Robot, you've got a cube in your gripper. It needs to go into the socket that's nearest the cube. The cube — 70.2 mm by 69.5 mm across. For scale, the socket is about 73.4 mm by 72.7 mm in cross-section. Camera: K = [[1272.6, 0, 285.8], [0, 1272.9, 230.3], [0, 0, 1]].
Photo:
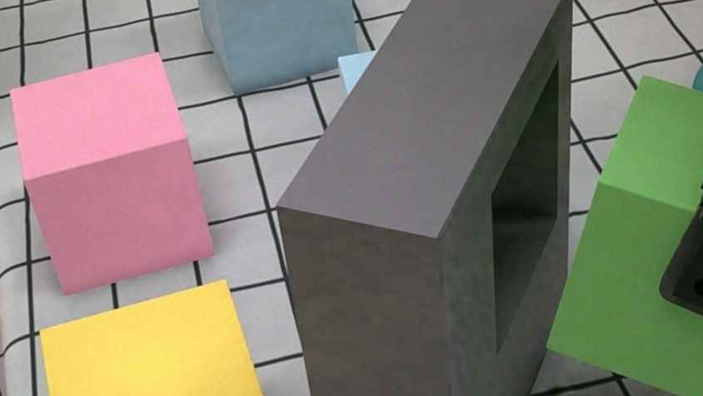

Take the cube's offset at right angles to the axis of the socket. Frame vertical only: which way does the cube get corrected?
Toward the bottom

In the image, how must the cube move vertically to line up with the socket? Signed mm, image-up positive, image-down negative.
-4 mm

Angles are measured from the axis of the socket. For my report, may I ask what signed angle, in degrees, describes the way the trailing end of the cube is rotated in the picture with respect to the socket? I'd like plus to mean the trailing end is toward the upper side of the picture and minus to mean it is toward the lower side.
-8°

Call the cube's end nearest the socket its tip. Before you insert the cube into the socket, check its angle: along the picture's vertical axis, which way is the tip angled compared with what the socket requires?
Up

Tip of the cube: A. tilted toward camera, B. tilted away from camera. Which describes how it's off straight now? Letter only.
A

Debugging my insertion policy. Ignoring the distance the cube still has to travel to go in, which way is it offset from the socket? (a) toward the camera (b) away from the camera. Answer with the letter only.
b
